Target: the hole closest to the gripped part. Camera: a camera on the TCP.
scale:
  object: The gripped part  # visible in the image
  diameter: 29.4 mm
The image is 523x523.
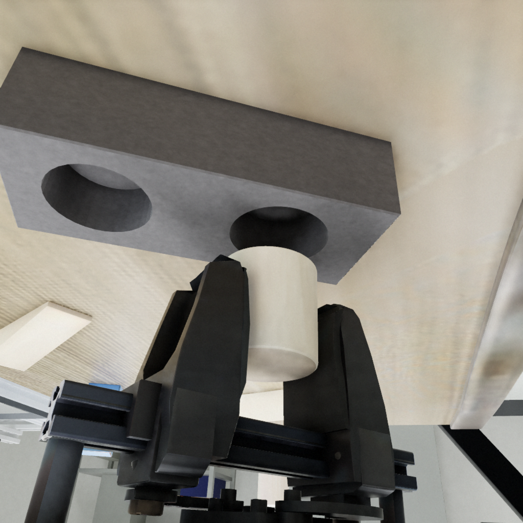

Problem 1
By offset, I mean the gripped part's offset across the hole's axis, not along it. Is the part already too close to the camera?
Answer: Yes

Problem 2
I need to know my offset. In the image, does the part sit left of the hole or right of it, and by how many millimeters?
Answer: Left of it, 3 mm

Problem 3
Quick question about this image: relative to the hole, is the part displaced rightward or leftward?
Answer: It's displaced leftward.

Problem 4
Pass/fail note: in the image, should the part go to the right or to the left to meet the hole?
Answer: To the right
